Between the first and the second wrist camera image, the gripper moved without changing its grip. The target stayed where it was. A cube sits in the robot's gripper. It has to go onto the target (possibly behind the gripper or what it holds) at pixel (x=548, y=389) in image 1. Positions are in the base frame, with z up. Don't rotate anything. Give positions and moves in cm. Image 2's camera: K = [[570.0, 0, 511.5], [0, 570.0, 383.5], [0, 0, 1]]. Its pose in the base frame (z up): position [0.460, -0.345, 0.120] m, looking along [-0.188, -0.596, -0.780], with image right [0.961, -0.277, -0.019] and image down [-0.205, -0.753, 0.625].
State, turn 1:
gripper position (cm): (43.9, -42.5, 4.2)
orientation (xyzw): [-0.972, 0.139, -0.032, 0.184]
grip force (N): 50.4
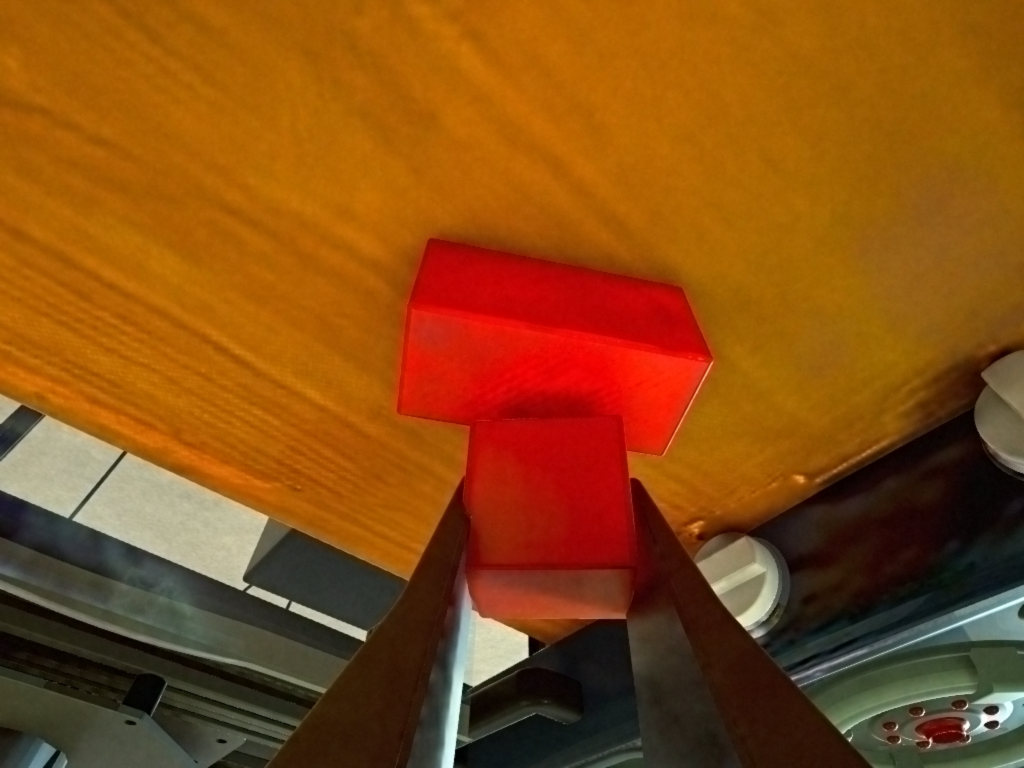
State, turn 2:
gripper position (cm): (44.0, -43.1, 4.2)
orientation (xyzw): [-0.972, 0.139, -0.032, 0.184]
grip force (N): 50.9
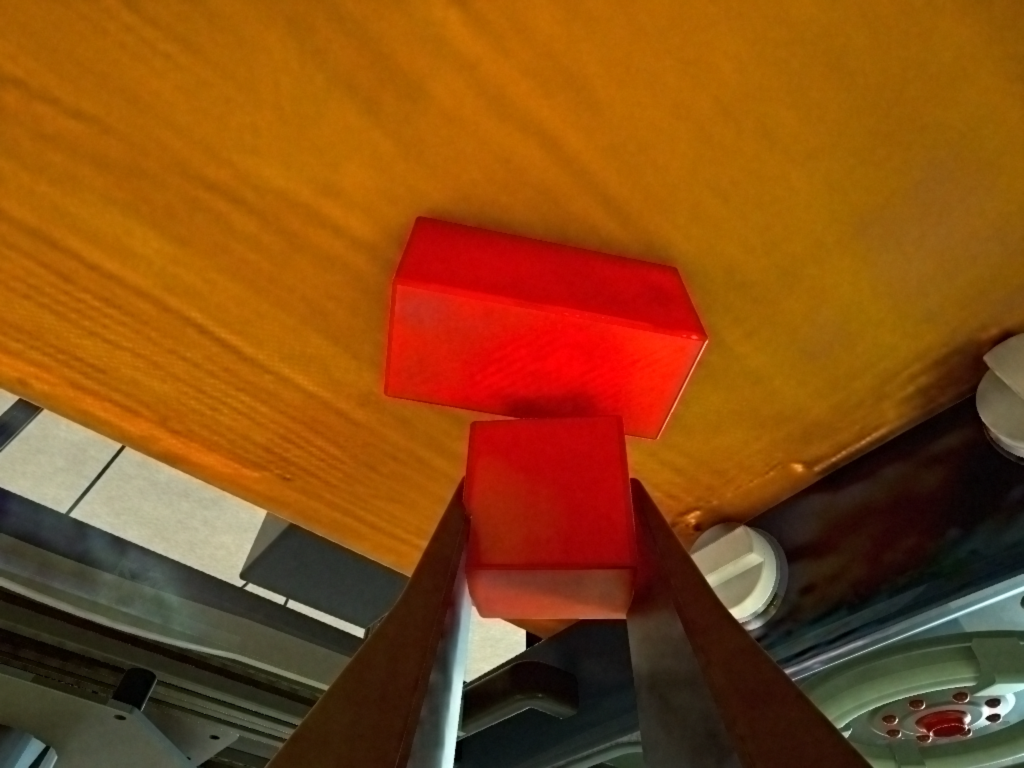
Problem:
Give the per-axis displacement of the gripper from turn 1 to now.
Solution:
(0.1, -0.6, 0.0)
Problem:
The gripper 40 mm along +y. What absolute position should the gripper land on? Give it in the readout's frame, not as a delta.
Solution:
(44.0, -39.1, 4.2)
